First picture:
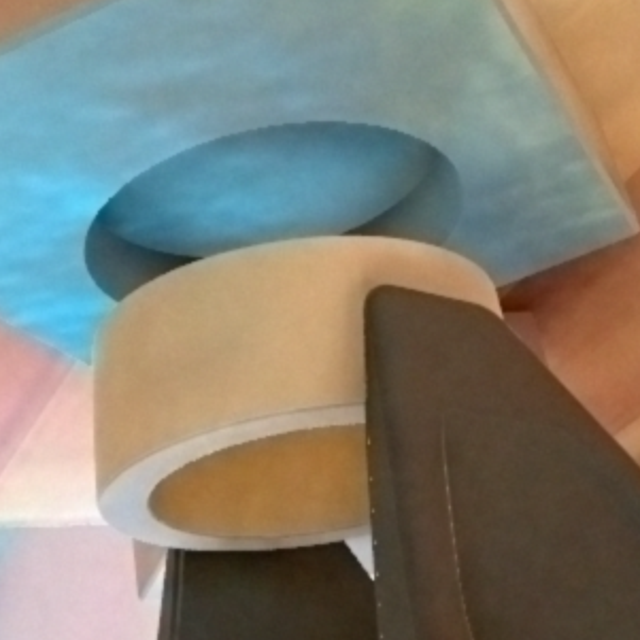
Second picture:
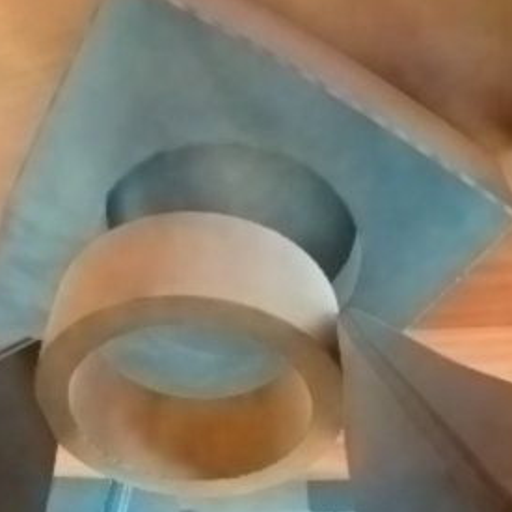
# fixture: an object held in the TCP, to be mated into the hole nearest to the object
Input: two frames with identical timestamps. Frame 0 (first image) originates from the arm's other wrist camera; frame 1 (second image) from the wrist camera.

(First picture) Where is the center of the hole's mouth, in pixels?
(278, 234)
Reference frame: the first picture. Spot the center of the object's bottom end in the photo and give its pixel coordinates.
(298, 332)
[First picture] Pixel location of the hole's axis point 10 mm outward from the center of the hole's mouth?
(294, 318)
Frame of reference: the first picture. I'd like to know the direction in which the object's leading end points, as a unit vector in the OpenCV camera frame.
[-0.15, -0.81, 0.57]
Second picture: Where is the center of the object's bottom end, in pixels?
(196, 328)
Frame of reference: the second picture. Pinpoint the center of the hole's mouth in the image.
(225, 259)
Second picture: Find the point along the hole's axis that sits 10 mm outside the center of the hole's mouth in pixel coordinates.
(219, 303)
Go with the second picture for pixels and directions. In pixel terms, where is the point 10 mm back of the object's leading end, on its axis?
(191, 382)
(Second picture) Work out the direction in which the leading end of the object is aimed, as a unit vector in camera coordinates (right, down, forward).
[0.13, -0.70, 0.70]
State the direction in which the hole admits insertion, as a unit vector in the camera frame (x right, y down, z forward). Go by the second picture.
[0.19, -0.68, 0.71]
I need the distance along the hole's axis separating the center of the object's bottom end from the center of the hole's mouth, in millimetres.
13 mm
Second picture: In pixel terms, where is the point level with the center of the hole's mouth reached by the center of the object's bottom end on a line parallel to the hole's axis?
(206, 268)
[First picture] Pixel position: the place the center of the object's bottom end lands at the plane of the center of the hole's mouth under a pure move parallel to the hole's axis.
(277, 217)
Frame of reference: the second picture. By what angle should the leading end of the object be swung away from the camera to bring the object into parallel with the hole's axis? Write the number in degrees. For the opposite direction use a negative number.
1
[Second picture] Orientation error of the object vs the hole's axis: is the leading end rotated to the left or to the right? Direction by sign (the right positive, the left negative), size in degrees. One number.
-4
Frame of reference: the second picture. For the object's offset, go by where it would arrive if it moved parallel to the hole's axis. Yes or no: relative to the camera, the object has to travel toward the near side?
Yes
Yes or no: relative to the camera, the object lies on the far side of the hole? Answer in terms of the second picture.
Yes
